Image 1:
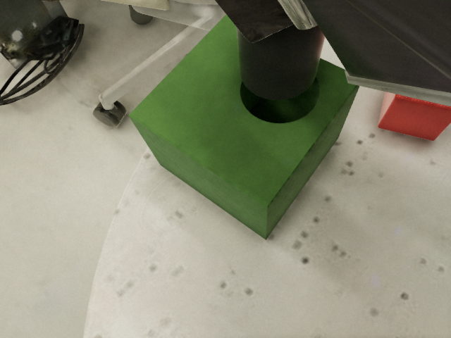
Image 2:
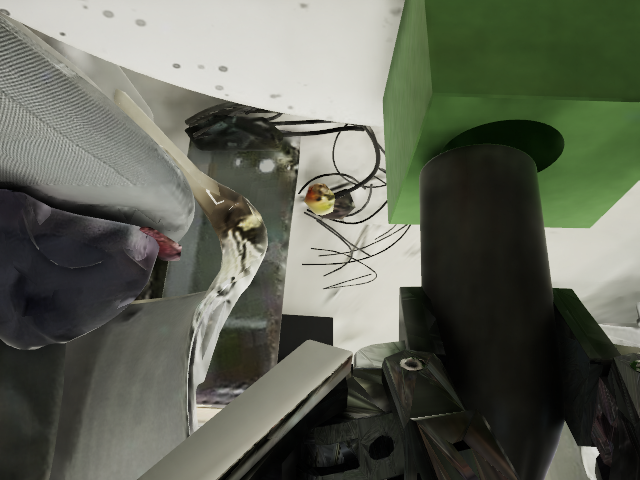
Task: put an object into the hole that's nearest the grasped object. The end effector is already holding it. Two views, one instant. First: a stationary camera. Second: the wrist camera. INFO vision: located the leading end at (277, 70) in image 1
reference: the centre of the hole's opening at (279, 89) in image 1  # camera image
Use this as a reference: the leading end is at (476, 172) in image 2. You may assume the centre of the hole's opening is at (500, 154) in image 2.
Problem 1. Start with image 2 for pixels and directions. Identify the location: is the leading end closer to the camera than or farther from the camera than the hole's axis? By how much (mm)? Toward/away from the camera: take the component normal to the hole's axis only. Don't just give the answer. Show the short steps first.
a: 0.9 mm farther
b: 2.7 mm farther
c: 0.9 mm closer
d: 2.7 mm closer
Image 2: leading end at (476, 172), hole at (500, 154)
Image 1: leading end at (277, 70), hole at (279, 89)
Let g be the gap along the axis, d the offset away from image 2's camera, and s the offset to the right in image 2
s ≈ -6.9 mm
In image 2 it looks 3.9 mm out along the axis: 0.86 g + 0.51 d + 0.01 s = 3.9
In image 1 it looks -1.4 mm across the axis (right is positive): -0.98 d - 0.18 s = -1.4
Solving: g = 3.0 mm, d = 2.7 mm
So: b
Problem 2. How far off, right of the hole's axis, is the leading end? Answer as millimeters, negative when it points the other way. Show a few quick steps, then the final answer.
Leading end at (476, 172), hole at (500, 154)
Gap along the axis ≈ 3.0 mm
Pushed straight in, it lands at (475, 163)
Its miss has a component of 25.9 px left
Scale that way ≈ 3.77 px/mm
Offset = 25.9 / 3.77 = 6.9 mm
So: -6.9
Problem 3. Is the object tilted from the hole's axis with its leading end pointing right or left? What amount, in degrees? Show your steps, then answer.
Leading end at (476, 172)
50 mm back along its center line: (489, 350)
If it were straight, that would be at (496, 350)
The difference has a component of 7.0 px left
At about 4.21 px/mm, that's 7.0 / 4.21 = 1.7 mm
Its rear end leans asin(1.7 / 50) = 2° that way, so its leading end points right
So: Right, 2°
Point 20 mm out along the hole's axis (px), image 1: (281, 55)
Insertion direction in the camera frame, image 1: [0.10, 0.41, 0.91]
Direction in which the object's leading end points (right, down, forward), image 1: [0.08, 0.44, 0.90]
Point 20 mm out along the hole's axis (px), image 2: (509, 220)
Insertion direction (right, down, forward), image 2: [0.00, -0.91, 0.41]
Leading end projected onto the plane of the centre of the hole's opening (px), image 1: (277, 75)
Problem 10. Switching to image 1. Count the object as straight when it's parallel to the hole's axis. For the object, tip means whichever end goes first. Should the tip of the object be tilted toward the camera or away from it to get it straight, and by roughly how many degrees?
Away from the camera, 2°
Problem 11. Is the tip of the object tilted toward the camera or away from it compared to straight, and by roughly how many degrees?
Toward the camera, 2°
